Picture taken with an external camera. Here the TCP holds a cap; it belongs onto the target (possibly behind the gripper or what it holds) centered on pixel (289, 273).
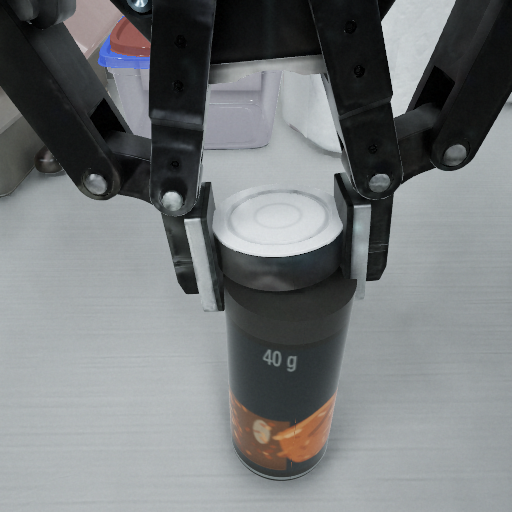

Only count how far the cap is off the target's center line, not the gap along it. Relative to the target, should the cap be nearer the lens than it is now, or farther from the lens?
Nearer
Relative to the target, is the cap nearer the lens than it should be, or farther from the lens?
Farther
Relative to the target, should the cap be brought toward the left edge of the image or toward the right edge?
It should be brought toward the right edge.
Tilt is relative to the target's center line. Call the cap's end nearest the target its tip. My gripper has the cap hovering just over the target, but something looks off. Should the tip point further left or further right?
Further left.
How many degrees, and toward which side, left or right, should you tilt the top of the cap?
5 degrees, right
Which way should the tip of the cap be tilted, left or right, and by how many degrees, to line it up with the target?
Left, 5 degrees
